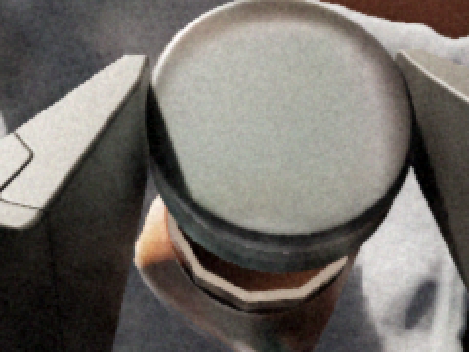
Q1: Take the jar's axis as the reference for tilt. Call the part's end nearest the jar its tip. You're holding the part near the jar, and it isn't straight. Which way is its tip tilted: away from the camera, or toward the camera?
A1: toward
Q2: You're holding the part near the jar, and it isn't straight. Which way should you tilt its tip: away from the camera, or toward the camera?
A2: away
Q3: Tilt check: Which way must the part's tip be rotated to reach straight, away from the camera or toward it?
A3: The tip must be rotated 4° away from the camera.
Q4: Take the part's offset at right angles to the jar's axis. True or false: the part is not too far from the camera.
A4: False
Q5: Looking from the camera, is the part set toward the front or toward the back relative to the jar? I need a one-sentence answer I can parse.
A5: It is set toward the back.
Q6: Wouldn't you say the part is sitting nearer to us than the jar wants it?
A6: No
